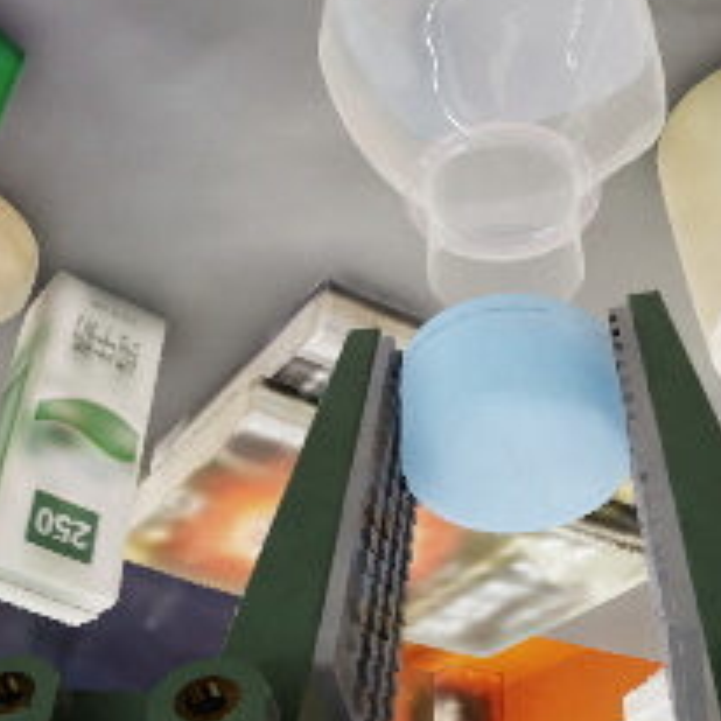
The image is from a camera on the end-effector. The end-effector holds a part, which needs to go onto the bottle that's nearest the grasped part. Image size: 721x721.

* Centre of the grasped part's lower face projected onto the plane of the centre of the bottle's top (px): (501, 183)
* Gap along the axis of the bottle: 38.0 mm
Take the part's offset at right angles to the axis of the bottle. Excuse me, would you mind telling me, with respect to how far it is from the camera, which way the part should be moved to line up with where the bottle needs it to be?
Farther from the camera
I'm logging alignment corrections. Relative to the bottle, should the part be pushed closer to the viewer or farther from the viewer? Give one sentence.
It should be pushed farther from the viewer.
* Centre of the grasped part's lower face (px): (510, 370)
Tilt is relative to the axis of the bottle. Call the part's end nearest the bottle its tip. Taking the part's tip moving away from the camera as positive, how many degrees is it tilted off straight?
9°
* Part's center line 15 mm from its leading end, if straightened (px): (515, 459)
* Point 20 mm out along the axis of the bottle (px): (507, 290)
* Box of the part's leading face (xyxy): [401, 291, 618, 440]
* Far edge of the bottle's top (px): (505, 262)
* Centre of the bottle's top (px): (502, 198)
